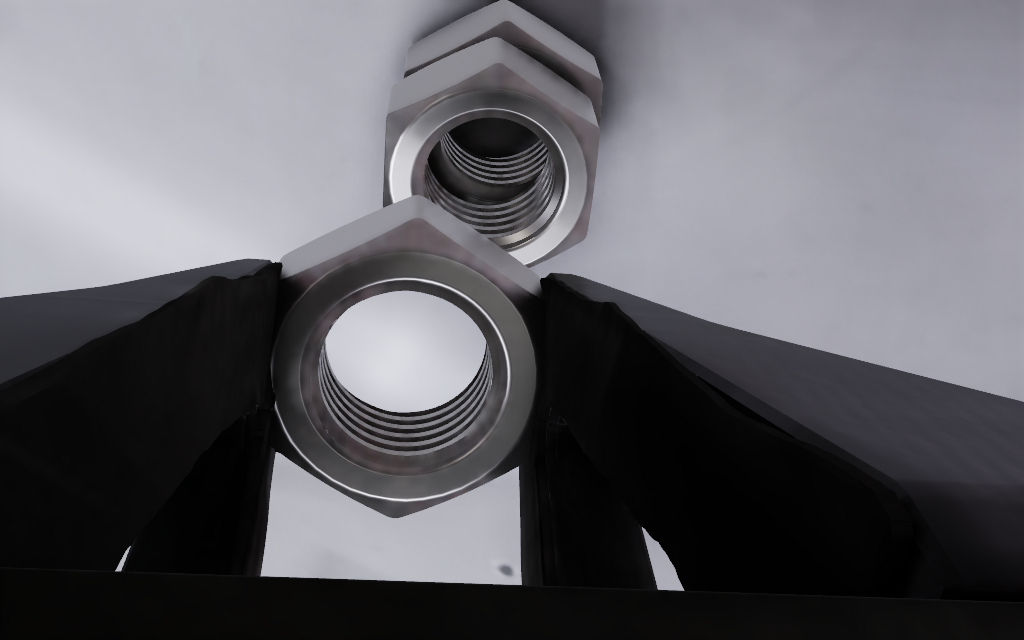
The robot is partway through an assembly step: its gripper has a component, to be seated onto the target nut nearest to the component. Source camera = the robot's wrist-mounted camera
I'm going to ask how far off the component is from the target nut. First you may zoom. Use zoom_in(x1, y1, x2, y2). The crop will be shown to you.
zoom_in(60, 0, 610, 550)
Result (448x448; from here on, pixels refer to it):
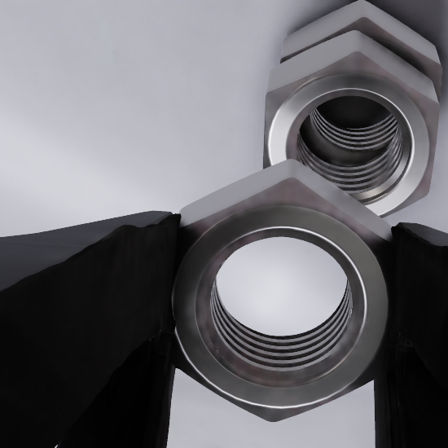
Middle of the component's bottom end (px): (282, 272)
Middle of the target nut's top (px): (348, 149)
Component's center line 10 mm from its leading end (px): (281, 302)
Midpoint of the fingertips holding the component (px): (281, 286)
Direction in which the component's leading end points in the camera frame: [-0.08, -0.29, 0.95]
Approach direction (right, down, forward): [-0.04, -0.49, 0.87]
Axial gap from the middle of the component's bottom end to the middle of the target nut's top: 27.6 mm
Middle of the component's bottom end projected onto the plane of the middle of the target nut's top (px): (290, 171)
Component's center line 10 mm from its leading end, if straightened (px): (278, 320)
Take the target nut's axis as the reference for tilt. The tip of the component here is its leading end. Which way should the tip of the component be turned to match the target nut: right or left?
Right
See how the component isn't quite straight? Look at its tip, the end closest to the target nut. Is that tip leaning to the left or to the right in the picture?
Left
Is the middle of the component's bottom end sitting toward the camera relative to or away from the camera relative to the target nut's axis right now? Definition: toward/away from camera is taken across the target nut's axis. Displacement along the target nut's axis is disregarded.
Away
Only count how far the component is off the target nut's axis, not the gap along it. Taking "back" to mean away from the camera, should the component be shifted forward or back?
forward
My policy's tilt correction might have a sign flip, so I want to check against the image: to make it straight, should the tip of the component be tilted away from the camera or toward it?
The tip should be tilted toward the camera.
